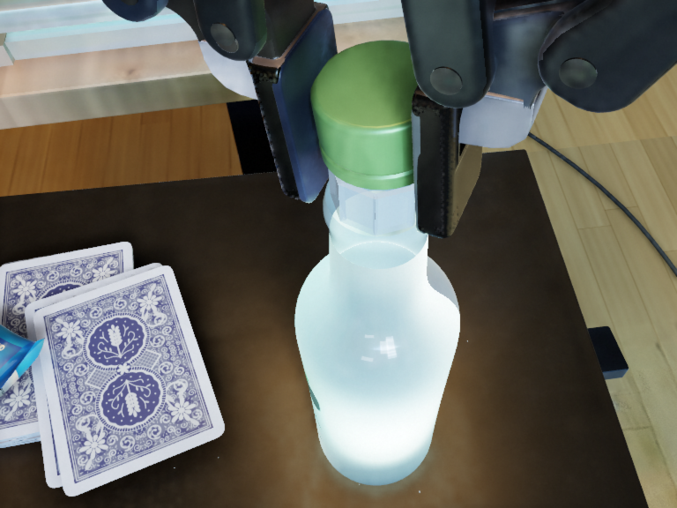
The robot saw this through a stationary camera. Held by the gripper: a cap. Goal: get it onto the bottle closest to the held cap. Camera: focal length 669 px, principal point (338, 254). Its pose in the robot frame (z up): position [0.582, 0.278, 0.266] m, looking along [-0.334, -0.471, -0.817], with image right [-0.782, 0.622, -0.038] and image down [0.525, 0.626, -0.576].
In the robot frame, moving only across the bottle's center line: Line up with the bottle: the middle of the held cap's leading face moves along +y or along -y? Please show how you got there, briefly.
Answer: Move right ≈ -0.9 mm, along [-0.75, 0.66, 0.00]
Move to the far side ≈ -3.2 mm, along [-0.66, -0.75, 0.00]
y: -0.9 × 0.66 + -3.2 × -0.75 = 1.8 mm
So: +y

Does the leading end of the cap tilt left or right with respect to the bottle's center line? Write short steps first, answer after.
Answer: Leading end at (384, 141)
10 mm back along its center line: (381, 105)
If it were straight, that would be at (385, 105)
The difference has a component of 4.3 px left
At about 5.02 px/mm, that's 4.3 / 5.02 = 0.9 mm
Its rear end leans asin(0.9 / 10) = 5° that way, so its leading end points right
So: right

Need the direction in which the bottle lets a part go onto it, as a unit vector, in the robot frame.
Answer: [0.00, 0.00, -1.00]

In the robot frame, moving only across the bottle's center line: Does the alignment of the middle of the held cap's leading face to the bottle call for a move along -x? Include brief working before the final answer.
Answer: Move right ≈ -0.9 mm, along [-0.75, 0.66, 0.00]
Move to the far side ≈ -3.2 mm, along [-0.66, -0.75, 0.00]
x: -0.9 × -0.75 + -3.2 × -0.66 = 2.8 mm
So: no

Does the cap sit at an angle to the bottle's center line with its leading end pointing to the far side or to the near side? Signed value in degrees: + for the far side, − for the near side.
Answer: 0

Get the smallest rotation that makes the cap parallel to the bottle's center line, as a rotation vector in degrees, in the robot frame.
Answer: [-4, -3, 0]

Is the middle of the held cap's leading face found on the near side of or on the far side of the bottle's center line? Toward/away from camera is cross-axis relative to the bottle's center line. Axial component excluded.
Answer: far side

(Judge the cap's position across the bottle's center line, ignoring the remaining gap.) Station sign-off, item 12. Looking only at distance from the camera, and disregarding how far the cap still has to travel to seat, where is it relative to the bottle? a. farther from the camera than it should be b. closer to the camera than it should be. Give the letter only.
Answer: a
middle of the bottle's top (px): (379, 158)
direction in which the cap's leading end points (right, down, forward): [0.12, 0.58, 0.80]
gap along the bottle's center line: 1.9 mm
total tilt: 5 deg
